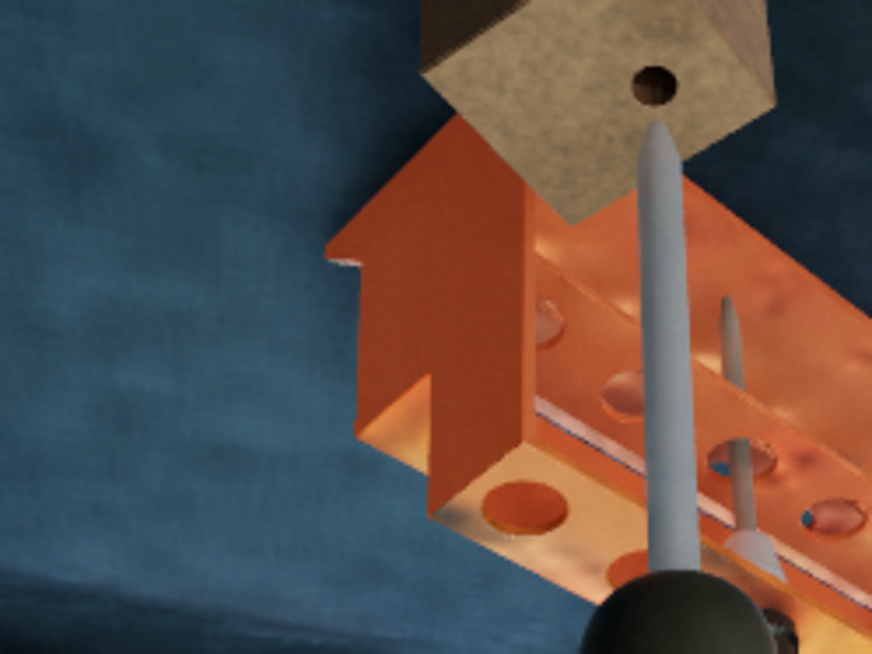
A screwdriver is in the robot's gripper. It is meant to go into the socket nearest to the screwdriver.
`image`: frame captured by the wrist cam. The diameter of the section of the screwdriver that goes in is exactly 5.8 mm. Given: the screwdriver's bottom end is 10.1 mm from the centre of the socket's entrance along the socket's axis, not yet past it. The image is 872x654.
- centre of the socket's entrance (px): (654, 86)
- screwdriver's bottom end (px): (657, 127)
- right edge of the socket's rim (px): (678, 85)
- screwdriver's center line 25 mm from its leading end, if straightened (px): (665, 265)
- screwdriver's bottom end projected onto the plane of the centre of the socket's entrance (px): (654, 76)

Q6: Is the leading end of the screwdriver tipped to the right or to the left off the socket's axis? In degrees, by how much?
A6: 1 degree right

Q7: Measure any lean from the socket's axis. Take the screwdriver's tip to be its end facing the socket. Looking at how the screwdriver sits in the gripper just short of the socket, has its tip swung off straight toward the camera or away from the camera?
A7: Its tip has swung 2° away from the camera.

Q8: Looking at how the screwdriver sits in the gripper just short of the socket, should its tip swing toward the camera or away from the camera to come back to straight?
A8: Its tip should swing 2° toward the camera.

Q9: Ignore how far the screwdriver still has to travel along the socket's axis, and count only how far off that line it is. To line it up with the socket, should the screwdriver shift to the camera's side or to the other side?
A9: the other side

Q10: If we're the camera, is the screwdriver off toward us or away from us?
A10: toward us
